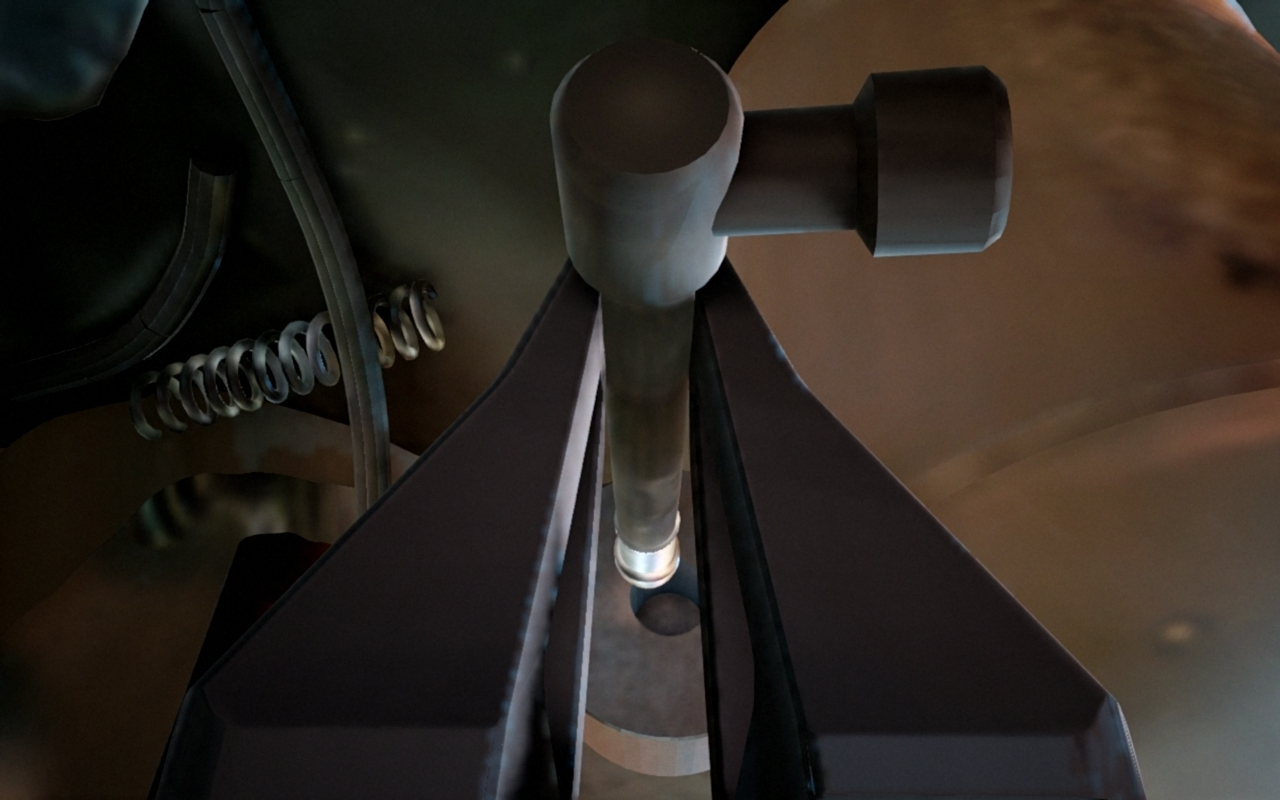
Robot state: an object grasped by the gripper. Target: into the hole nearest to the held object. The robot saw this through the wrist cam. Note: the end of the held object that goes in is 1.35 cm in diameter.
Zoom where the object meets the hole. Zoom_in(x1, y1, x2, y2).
zoom_in(510, 430, 760, 680)
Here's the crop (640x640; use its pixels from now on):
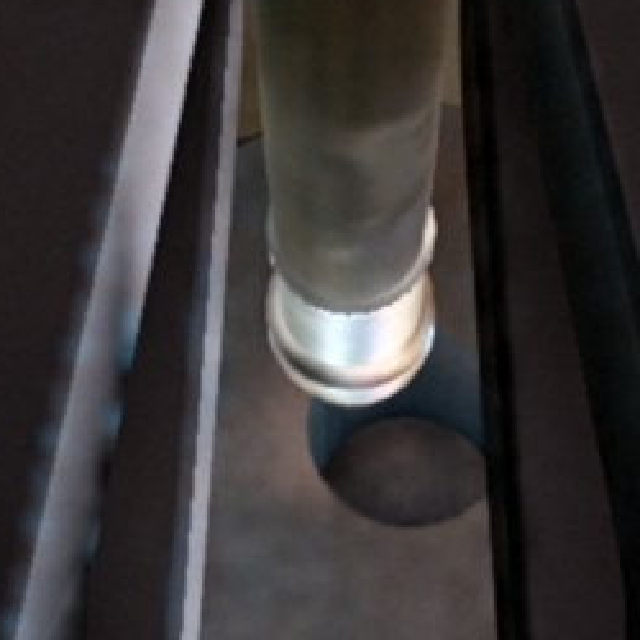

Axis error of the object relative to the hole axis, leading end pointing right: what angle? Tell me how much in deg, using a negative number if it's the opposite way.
-1

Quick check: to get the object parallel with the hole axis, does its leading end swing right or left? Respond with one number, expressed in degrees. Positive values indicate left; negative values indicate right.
-1

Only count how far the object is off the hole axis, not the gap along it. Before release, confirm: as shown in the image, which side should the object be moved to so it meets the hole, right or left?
Right

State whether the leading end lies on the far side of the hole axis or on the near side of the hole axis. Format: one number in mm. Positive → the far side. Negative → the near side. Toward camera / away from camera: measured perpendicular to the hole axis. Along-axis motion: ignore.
6

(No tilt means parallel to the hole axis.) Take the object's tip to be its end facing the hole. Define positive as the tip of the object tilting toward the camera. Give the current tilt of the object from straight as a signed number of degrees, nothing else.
-6

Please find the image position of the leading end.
(350, 330)

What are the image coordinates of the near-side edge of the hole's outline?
(409, 528)

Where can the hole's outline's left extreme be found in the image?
(305, 425)

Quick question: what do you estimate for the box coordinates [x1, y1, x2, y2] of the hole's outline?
[305, 327, 513, 528]

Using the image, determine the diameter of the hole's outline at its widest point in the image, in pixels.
207

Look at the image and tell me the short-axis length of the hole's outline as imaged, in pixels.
199

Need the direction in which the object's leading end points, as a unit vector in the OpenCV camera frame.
[0.01, 0.37, 0.93]

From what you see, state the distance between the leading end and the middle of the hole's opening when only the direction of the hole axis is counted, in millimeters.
8

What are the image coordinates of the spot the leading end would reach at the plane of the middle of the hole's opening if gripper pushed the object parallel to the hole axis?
(351, 360)
